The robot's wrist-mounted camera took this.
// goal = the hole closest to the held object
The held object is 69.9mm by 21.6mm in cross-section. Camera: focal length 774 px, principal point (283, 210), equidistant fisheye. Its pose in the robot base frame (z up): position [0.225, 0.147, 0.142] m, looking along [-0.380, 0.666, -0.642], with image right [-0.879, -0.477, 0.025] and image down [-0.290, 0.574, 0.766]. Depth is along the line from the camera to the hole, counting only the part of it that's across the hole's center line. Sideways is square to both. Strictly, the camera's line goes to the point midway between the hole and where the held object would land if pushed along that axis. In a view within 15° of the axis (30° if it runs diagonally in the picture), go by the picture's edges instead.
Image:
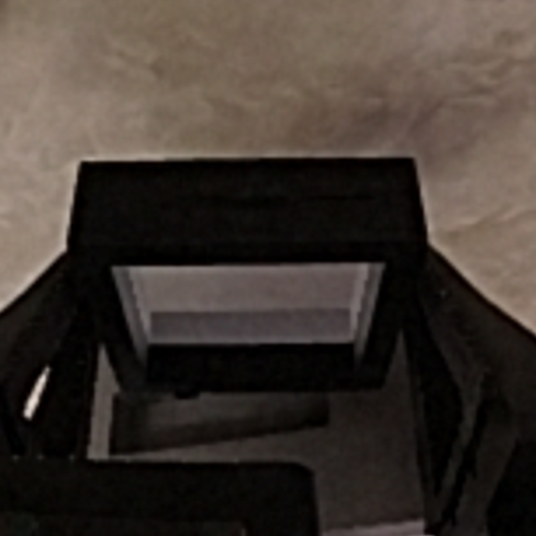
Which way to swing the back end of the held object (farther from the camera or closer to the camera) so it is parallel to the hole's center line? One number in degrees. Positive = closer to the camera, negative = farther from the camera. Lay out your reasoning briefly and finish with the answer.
Leading end at (251, 358)
50 mm back along its center line: (248, 255)
If it were straight, that would be at (171, 255)
The difference has a component of 40.5 px closer to the camera
At about 3.37 px/mm, that's 40.5 / 3.37 = 12.0 mm
Its back end leans asin(12.0 / 50) = 14° that way, so its leading end points farther from the camera
Answer: -14
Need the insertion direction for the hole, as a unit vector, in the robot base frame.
[-0.73, 0.68, 0.00]
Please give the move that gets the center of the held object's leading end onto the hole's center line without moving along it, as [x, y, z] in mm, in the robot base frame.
[13.6, 14.7, 2.7]
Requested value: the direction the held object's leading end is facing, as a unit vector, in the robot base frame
[-0.46, 0.89, -0.05]
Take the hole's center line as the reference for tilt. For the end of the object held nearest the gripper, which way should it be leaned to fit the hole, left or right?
left
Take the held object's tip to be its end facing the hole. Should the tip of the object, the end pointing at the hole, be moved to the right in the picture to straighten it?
Yes
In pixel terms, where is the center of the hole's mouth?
(213, 409)
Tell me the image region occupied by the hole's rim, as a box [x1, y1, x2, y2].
[107, 355, 329, 457]
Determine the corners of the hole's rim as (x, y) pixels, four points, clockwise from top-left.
(113, 392), (325, 355), (329, 425), (107, 457)
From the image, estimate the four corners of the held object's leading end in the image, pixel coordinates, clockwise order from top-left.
(126, 324), (375, 321), (383, 391), (120, 395)
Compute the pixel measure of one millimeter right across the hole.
3.3
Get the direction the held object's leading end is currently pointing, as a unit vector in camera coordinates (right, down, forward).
[-0.02, 0.61, 0.79]
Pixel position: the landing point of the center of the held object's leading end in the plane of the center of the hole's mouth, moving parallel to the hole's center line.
(276, 390)
